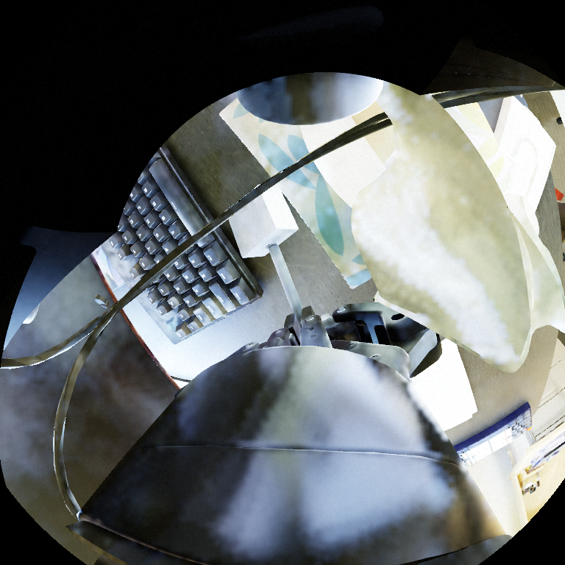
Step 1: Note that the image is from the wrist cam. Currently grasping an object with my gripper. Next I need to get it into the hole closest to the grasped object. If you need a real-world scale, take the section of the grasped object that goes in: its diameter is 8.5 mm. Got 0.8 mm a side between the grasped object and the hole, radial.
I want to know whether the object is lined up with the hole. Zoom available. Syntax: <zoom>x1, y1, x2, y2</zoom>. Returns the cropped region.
<zoom>210, 200, 310, 300</zoom>
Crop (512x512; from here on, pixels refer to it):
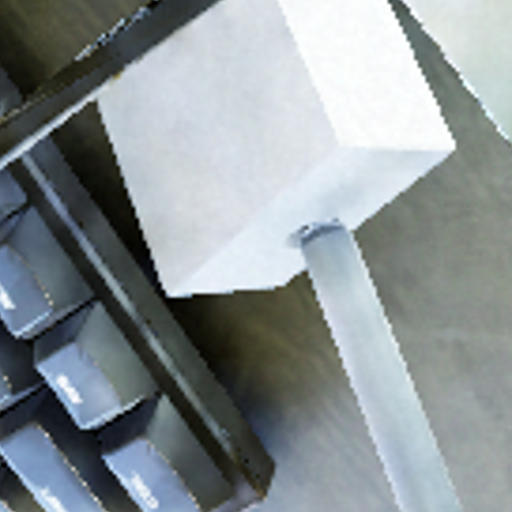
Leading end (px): (318, 222)
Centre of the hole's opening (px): (311, 234)
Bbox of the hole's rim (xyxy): [282, 218, 340, 248]
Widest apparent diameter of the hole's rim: 61 px
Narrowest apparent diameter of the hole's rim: 20 px
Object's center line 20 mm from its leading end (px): (363, 337)
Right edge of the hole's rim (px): (339, 222)
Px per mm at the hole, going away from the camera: 2.0
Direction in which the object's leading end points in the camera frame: [-0.36, -0.92, 0.17]
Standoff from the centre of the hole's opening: 2 mm
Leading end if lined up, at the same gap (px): (315, 243)
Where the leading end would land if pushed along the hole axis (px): (314, 212)

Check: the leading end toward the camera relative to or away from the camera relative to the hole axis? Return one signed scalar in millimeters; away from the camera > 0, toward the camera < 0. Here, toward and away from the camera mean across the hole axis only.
-9

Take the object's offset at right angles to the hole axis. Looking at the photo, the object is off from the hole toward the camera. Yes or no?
Yes

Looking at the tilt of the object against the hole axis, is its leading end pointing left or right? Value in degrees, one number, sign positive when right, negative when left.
+1
